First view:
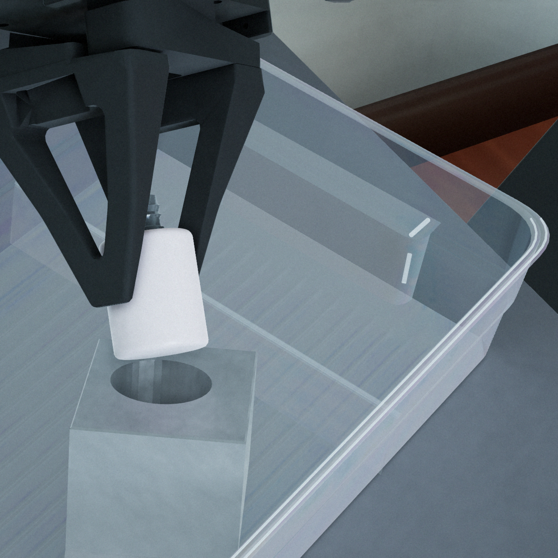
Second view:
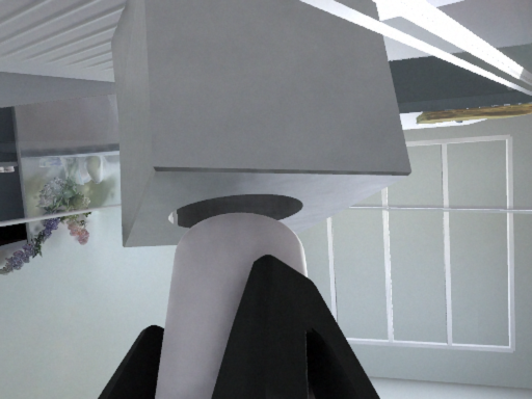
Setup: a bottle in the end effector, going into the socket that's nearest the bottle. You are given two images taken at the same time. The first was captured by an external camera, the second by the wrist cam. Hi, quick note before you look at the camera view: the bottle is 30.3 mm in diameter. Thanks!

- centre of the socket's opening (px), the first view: (161, 381)
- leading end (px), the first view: (162, 352)
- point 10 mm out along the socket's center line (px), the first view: (162, 353)
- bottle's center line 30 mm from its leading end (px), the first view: (148, 260)
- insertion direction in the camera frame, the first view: [-0.07, 0.92, 0.38]
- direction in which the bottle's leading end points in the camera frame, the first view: [0.15, 0.98, -0.11]
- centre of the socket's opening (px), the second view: (236, 213)
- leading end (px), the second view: (240, 254)
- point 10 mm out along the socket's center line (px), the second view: (240, 254)
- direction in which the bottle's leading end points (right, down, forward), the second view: [-0.04, -0.68, 0.73]
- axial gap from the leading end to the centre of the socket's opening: 10.0 mm
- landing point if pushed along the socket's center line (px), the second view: (236, 213)
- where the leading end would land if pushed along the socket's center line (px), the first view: (160, 381)
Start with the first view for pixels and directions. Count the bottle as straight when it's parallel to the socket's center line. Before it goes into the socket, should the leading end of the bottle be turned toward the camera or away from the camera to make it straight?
away
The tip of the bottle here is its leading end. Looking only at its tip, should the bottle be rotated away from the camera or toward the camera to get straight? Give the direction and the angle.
Away from the camera, 30°
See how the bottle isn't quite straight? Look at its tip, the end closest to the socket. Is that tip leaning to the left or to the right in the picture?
Right
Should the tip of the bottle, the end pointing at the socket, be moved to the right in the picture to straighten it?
No
